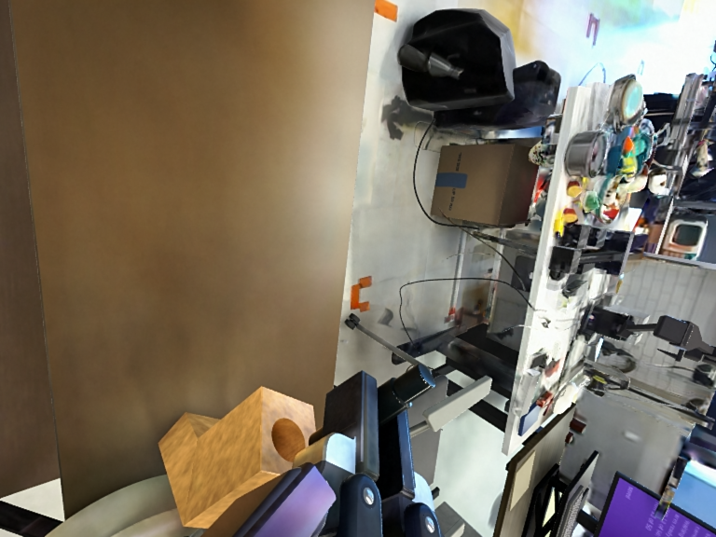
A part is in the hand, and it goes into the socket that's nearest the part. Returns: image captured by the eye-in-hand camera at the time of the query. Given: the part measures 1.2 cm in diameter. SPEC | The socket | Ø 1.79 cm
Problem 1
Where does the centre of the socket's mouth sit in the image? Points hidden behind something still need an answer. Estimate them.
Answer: (289, 439)
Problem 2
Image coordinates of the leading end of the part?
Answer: (319, 447)
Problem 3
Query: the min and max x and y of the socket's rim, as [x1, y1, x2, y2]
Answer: [271, 418, 305, 462]
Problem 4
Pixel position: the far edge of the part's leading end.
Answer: (326, 441)
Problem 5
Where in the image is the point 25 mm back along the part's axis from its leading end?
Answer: (363, 417)
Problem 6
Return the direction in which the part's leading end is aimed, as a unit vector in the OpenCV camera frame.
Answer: [-0.72, 0.62, 0.31]
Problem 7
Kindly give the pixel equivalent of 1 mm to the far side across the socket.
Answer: 1.7
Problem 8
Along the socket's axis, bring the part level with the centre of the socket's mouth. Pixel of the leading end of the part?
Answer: (306, 456)
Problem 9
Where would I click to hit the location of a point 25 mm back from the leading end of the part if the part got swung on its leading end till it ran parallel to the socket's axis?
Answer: (363, 416)
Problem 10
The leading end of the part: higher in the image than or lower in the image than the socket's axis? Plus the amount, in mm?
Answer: 9.4 mm lower
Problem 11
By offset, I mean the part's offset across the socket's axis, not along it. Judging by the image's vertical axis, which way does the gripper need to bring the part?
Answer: Up
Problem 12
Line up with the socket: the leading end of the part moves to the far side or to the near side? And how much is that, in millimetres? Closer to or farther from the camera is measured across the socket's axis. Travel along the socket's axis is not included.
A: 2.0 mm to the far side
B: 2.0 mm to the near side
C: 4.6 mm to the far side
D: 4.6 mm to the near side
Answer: D
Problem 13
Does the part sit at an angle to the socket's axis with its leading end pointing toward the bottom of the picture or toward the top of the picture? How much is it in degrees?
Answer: 0 degrees
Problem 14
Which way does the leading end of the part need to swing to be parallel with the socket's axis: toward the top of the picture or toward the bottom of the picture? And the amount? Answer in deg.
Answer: 0 degrees
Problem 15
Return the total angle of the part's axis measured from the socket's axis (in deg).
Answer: 2
